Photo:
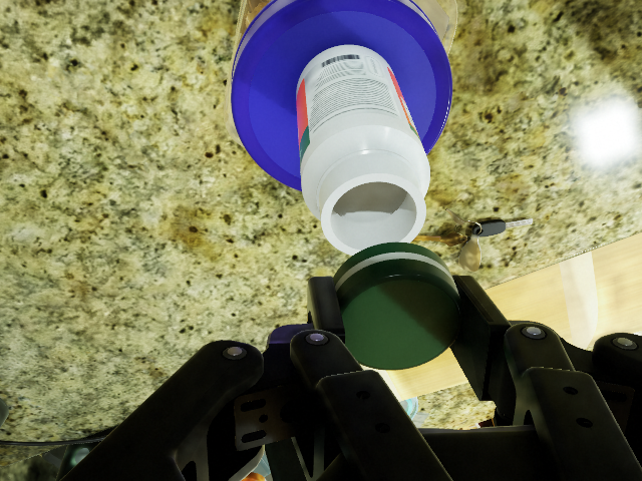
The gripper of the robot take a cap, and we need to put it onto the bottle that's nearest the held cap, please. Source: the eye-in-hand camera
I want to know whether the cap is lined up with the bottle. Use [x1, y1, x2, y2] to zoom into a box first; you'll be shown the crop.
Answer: [290, 170, 570, 450]
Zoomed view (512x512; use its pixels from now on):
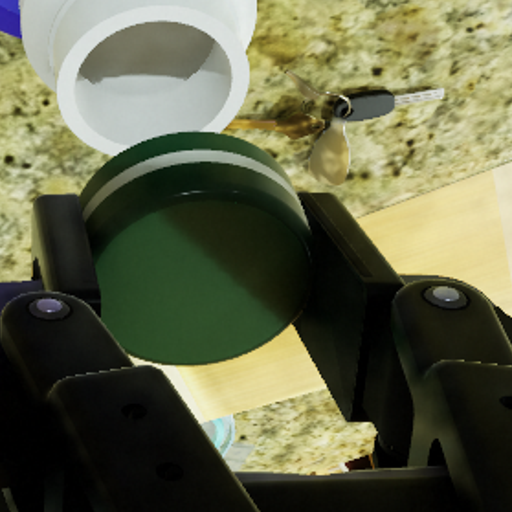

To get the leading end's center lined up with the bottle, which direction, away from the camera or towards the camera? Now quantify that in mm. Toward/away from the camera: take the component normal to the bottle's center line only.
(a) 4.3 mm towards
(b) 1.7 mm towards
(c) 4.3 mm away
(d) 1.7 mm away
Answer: b

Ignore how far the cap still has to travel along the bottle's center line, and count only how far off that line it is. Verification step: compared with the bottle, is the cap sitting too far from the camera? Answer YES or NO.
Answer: YES

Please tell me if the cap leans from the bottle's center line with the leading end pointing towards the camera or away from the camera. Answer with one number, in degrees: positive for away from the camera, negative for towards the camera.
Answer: 6

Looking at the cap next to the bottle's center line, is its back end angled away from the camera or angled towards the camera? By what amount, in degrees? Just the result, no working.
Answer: 6° towards

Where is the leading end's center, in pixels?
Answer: (184, 224)

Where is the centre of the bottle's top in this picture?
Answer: (153, 87)

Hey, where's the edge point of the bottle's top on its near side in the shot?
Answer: (135, 8)

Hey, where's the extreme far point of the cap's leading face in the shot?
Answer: (202, 304)

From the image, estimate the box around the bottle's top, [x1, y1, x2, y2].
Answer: [56, 5, 250, 159]

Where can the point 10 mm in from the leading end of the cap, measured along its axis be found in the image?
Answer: (193, 264)

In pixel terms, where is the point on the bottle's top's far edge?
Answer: (168, 157)

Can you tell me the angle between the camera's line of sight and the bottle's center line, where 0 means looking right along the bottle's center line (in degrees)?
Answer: 38

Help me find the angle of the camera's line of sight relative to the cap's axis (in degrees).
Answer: 41

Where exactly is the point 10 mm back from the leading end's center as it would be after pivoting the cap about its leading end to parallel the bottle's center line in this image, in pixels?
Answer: (194, 269)

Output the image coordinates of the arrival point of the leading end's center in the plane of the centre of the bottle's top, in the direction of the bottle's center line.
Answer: (155, 93)
